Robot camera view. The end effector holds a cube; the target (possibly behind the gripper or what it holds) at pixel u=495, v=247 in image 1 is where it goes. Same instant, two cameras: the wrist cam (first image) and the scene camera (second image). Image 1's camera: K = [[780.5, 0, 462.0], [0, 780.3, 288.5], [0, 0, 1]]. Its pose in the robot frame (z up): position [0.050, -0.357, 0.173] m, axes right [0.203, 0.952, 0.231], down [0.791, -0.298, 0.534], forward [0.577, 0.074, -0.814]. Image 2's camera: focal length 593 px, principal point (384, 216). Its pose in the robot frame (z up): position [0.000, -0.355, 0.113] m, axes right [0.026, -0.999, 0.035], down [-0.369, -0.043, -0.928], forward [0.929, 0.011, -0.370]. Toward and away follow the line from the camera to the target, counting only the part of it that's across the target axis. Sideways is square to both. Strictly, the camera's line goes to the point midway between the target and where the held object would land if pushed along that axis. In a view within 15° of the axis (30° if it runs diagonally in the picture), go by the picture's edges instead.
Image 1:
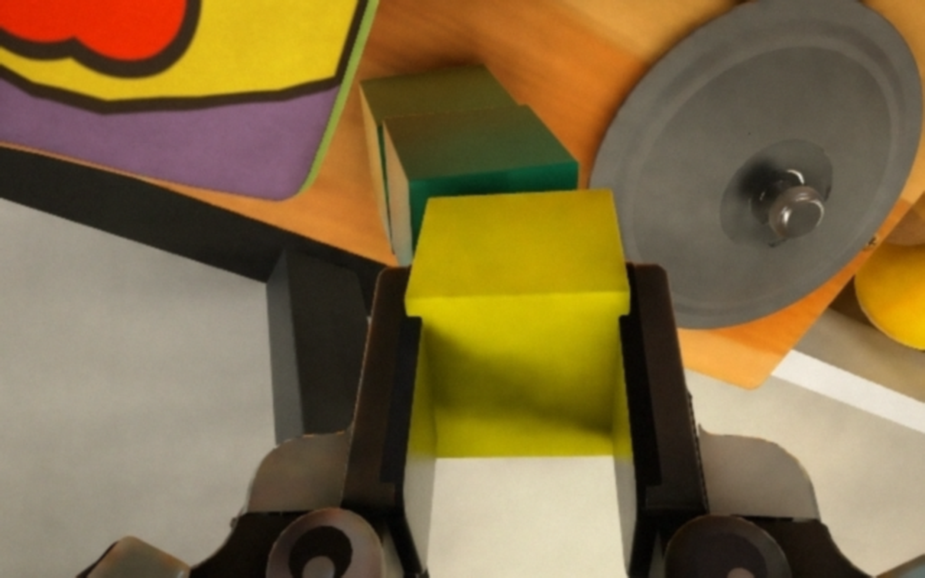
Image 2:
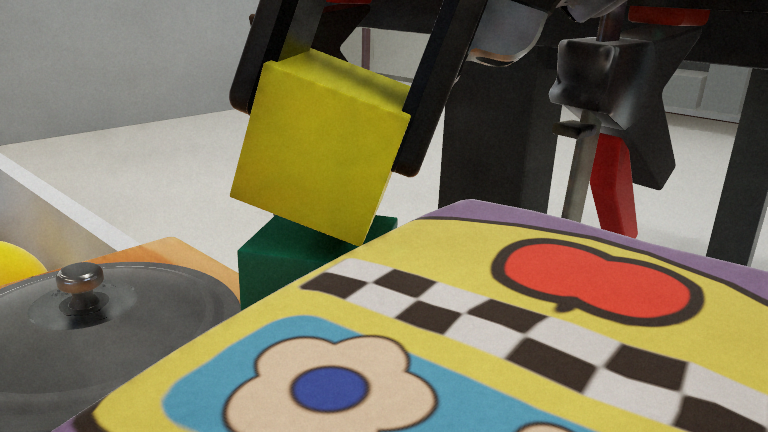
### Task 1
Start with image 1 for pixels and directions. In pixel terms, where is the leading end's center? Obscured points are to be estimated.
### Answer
(522, 271)
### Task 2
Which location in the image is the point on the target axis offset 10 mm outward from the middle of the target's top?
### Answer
(511, 277)
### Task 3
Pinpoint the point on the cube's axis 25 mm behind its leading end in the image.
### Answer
(521, 366)
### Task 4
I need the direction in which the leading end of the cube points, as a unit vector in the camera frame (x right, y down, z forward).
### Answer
[0.07, -0.56, 0.83]
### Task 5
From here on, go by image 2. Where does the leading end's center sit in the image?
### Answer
(313, 197)
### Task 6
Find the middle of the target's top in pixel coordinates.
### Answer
(323, 232)
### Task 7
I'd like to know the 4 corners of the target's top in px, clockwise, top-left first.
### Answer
(235, 249), (286, 203), (399, 216), (370, 268)
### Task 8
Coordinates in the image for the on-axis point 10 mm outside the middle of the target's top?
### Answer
(323, 190)
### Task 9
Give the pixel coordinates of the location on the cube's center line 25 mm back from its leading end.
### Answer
(347, 93)
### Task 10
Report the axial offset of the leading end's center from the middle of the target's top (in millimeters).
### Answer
8.0 mm
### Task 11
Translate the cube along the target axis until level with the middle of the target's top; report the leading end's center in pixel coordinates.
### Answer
(313, 230)
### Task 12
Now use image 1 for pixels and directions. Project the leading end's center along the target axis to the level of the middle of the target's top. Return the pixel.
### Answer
(509, 247)
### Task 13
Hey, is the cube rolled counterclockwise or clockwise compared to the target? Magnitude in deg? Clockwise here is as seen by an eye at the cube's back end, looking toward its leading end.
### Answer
Counterclockwise, 4°
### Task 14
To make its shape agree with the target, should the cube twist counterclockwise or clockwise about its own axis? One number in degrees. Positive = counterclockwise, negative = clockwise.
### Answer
-4
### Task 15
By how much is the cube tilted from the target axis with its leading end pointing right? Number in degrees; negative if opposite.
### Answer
+16
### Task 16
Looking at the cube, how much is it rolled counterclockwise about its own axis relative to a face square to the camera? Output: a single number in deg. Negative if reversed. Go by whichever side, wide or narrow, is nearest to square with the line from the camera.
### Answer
+3
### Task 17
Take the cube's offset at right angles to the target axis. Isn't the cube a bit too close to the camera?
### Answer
No
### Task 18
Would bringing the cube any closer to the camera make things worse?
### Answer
No
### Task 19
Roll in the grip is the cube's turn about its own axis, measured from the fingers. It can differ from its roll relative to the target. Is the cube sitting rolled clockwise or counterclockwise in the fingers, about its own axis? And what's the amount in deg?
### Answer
Counterclockwise, 1°
